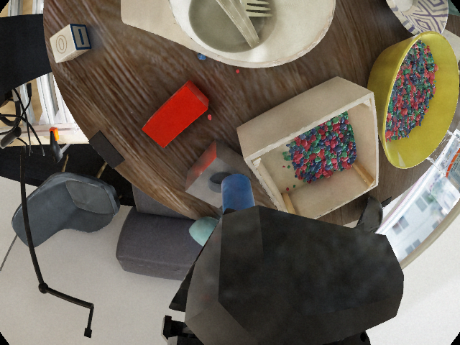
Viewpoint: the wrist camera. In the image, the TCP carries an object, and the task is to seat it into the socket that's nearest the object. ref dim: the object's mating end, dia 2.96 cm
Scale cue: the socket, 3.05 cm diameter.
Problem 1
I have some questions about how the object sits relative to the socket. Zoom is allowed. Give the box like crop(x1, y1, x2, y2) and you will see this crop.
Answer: crop(190, 120, 290, 220)
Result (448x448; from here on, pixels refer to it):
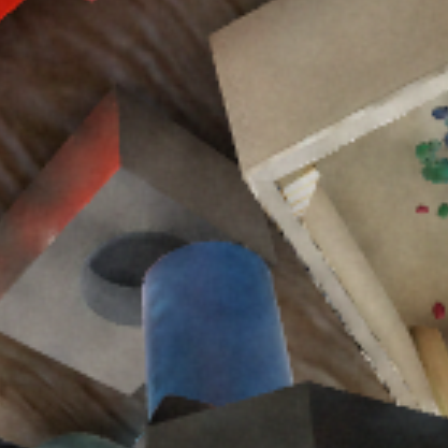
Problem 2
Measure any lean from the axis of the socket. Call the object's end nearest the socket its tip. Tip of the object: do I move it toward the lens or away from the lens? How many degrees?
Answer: Away from the lens, 3.4°
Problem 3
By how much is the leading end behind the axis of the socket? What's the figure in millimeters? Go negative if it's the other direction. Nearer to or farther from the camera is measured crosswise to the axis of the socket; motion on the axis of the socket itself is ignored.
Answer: -4.5
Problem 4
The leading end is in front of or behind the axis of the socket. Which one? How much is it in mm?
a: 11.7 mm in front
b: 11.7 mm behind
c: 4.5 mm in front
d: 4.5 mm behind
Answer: c
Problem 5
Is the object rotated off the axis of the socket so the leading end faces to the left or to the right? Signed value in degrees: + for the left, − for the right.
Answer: -0.6
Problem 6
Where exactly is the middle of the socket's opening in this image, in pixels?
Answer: [143, 281]
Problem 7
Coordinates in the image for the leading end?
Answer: [206, 288]
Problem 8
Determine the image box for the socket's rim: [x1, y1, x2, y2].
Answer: [79, 230, 207, 327]
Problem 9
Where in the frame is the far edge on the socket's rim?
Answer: [149, 327]
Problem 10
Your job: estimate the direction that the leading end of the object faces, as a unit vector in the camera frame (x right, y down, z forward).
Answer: [-0.07, -0.66, 0.75]
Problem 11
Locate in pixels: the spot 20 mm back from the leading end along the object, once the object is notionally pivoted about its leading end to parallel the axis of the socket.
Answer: [216, 351]
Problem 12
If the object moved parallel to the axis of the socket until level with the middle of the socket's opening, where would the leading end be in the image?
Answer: [202, 260]
